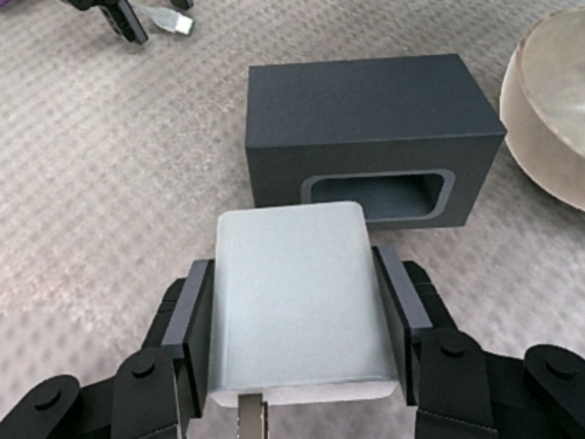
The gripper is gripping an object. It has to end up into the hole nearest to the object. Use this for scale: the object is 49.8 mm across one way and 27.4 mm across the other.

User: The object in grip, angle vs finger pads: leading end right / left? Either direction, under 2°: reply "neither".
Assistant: neither
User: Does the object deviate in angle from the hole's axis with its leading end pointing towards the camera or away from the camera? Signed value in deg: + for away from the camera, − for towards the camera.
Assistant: -5
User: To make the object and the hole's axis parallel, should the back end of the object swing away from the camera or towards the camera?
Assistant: towards
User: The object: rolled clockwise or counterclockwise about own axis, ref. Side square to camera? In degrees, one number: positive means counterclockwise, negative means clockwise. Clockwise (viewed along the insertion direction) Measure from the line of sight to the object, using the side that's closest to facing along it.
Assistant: 2
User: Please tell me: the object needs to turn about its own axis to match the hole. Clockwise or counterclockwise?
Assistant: clockwise
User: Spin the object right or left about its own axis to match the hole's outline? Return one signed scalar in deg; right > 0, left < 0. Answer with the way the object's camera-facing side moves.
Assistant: 2
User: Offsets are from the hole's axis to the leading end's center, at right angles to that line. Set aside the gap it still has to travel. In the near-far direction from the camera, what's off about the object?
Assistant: It's too near the camera.
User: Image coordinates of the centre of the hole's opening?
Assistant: (374, 198)
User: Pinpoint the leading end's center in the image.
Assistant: (290, 224)
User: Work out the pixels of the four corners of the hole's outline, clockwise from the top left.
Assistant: (310, 179), (447, 172), (432, 216), (310, 222)
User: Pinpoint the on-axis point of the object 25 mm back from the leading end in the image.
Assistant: (296, 296)
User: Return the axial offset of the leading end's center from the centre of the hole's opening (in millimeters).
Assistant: 15.2
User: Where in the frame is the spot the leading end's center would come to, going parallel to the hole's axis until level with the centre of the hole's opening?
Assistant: (289, 190)
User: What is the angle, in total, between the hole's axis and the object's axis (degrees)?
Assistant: 5
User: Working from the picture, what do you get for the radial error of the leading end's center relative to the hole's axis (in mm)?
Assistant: 35.0
